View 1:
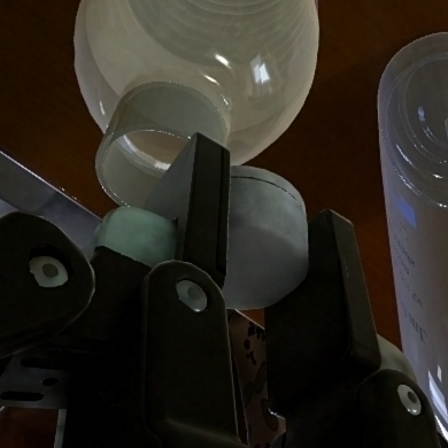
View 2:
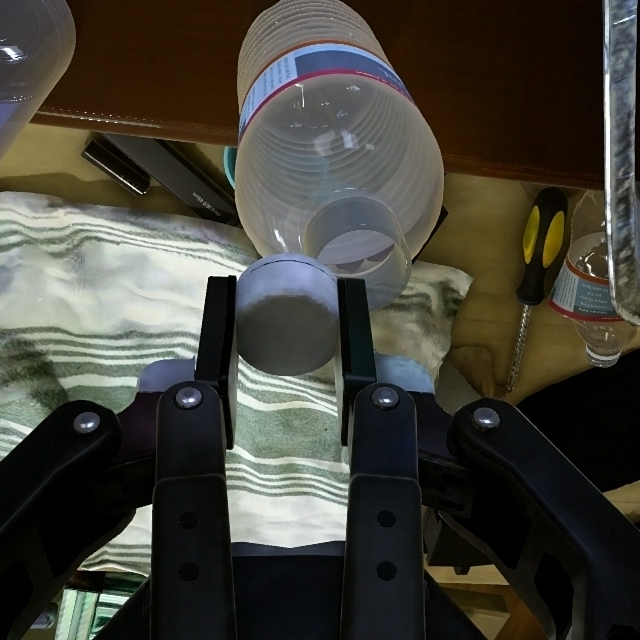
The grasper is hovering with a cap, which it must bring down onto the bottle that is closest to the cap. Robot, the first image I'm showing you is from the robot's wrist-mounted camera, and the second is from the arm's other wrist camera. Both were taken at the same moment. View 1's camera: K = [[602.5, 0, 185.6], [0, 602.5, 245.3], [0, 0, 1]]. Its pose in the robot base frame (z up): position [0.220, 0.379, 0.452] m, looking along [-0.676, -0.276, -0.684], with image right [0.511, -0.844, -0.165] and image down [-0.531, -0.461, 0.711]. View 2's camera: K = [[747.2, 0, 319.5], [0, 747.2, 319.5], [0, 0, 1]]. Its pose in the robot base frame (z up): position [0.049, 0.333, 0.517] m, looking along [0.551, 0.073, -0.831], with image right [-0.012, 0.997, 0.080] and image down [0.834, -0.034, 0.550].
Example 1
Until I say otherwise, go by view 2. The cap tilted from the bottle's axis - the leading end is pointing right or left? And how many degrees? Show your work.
Leading end at (287, 298)
10 mm back along its center line: (287, 322)
If it were straight, that would be at (289, 320)
The difference has a component of 2.7 px left
At about 4.26 px/mm, that's 2.7 / 4.26 = 0.6 mm
Its rear end leans asin(0.6 / 10) = 3° that way, so its leading end points right
Answer: right, 3°
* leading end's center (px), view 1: (240, 215)
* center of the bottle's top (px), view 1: (156, 176)
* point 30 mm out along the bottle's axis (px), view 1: (121, 286)
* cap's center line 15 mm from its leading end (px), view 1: (237, 269)
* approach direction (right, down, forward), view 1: [0.16, -0.71, 0.68]
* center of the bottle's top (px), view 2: (360, 271)
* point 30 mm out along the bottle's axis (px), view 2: (377, 341)
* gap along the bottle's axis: 3.2 mm
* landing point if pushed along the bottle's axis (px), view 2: (287, 291)
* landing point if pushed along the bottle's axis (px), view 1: (241, 204)

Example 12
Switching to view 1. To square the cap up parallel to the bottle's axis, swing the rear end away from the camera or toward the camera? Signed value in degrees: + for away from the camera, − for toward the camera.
1
